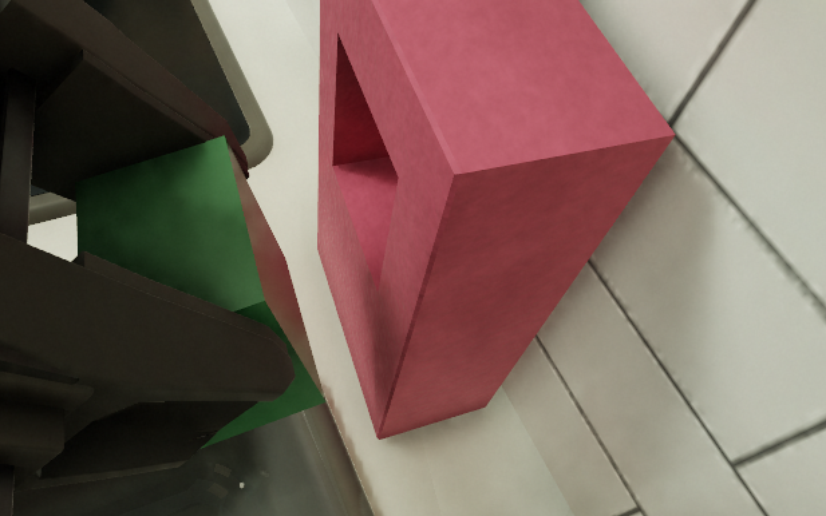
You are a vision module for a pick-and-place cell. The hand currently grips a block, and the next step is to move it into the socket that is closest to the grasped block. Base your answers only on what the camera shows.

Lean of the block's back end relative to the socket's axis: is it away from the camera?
Yes

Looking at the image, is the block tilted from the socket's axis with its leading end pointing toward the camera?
Yes

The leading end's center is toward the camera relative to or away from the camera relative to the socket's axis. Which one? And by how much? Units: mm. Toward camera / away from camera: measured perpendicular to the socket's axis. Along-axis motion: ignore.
Toward, 12 mm

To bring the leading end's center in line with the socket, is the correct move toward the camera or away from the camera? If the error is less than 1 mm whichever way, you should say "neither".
Away

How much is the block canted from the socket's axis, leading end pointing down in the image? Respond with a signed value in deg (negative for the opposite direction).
-8

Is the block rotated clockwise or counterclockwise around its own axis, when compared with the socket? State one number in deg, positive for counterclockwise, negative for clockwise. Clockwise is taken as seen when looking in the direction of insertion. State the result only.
6

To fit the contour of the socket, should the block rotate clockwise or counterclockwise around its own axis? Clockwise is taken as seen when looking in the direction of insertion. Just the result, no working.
Clockwise

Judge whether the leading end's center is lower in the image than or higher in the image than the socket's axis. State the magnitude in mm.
Lower, 17 mm
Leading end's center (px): (277, 275)
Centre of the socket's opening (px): (359, 170)
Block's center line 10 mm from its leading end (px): (224, 293)
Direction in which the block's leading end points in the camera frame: [0.94, -0.33, 0.11]
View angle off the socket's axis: 77°
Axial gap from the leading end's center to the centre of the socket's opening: 22 mm
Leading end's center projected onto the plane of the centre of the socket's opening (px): (389, 251)
